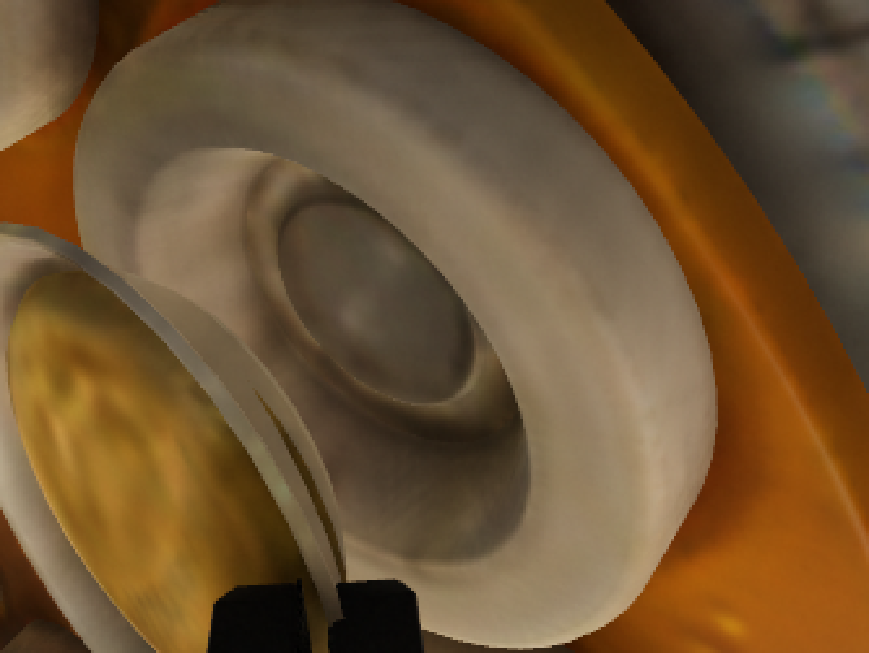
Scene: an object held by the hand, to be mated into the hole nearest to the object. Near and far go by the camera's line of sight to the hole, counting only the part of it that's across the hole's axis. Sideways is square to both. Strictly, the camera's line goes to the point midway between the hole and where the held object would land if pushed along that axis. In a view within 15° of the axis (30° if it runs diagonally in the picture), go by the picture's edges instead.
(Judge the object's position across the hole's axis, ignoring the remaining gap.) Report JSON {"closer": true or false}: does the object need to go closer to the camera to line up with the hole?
{"closer": false}
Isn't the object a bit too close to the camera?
Yes
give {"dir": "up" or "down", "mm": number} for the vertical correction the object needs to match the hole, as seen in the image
{"dir": "down", "mm": 1.4}
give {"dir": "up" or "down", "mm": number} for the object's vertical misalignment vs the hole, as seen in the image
{"dir": "up", "mm": 1.4}
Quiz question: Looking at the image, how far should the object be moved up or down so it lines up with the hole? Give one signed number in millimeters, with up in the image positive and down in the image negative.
-1.4 mm
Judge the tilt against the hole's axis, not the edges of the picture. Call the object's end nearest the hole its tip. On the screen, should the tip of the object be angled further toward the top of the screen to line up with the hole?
Yes
